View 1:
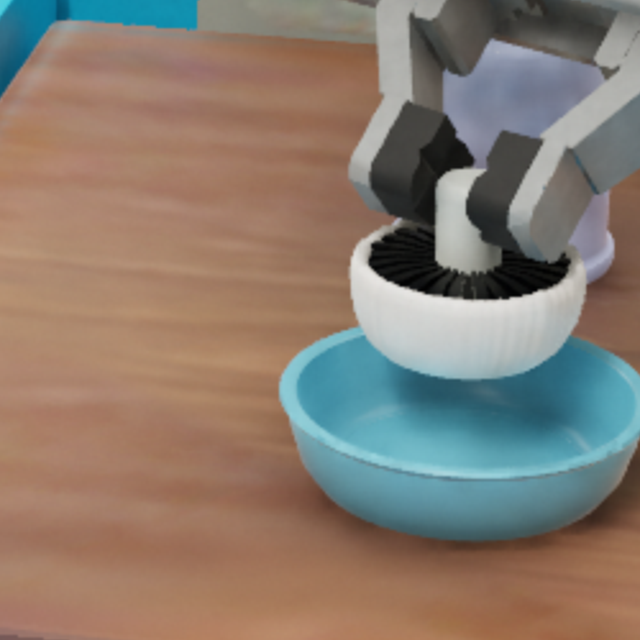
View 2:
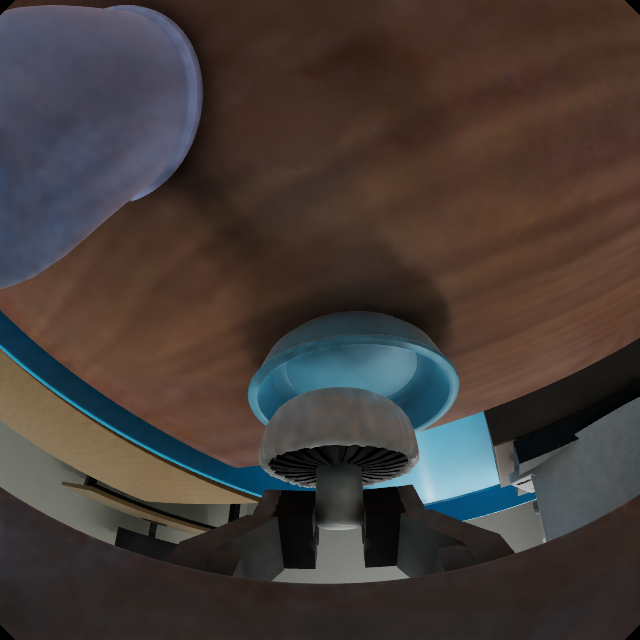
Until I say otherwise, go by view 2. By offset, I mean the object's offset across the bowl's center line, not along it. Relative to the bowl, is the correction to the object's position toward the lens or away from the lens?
Away from the lens
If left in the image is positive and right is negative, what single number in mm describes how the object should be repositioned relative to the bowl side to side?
-5 mm
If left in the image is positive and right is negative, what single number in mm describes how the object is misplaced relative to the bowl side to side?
+5 mm
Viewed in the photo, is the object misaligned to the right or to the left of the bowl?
Left
